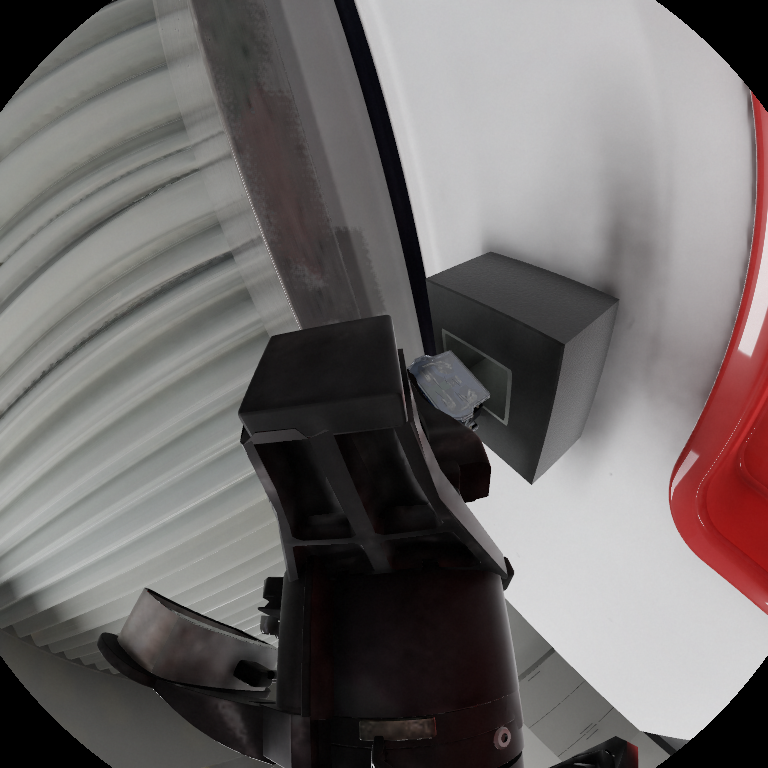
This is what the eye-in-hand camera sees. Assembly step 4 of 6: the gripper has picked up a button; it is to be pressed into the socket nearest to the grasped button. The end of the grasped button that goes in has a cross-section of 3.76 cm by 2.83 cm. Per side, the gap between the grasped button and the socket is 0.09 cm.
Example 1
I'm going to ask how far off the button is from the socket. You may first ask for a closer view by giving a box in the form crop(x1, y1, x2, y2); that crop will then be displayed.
crop(370, 280, 560, 470)
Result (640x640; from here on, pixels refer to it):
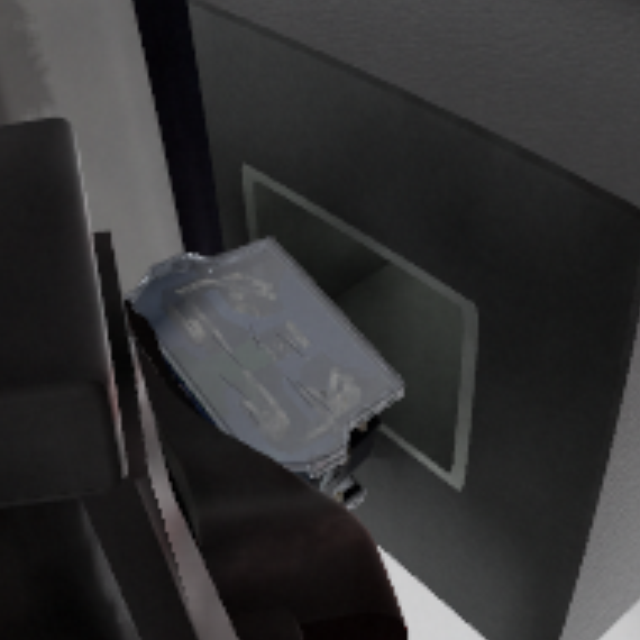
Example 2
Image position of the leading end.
(321, 371)
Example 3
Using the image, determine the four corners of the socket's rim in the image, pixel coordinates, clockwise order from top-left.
(251, 176), (465, 308), (452, 477), (268, 336)
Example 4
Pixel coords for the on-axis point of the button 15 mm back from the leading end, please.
(233, 415)
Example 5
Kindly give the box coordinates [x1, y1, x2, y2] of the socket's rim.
[251, 176, 465, 477]
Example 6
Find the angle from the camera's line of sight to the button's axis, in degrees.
62°
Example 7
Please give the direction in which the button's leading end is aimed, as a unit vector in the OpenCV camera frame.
[0.88, -0.39, 0.26]
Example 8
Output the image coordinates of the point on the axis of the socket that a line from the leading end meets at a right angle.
(332, 338)
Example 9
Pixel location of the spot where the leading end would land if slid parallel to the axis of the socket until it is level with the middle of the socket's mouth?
(341, 357)
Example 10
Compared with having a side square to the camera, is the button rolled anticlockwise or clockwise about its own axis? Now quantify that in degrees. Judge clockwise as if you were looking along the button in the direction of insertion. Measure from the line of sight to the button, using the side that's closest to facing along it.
anticlockwise, 28°
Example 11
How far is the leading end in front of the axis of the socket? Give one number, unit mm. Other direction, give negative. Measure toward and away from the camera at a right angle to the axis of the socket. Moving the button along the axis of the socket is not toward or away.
-8.0
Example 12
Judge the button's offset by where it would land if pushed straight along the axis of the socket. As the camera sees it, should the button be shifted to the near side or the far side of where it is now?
the near side
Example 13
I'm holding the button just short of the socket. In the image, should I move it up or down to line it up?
up
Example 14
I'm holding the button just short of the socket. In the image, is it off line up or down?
down
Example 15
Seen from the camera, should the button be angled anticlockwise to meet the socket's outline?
Yes
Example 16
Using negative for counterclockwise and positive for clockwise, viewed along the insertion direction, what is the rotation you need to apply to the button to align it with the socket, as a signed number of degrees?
-13°
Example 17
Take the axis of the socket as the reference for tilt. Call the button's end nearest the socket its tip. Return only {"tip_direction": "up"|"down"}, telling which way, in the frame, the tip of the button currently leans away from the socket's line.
{"tip_direction": "down"}
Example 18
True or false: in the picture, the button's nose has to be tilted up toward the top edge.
True
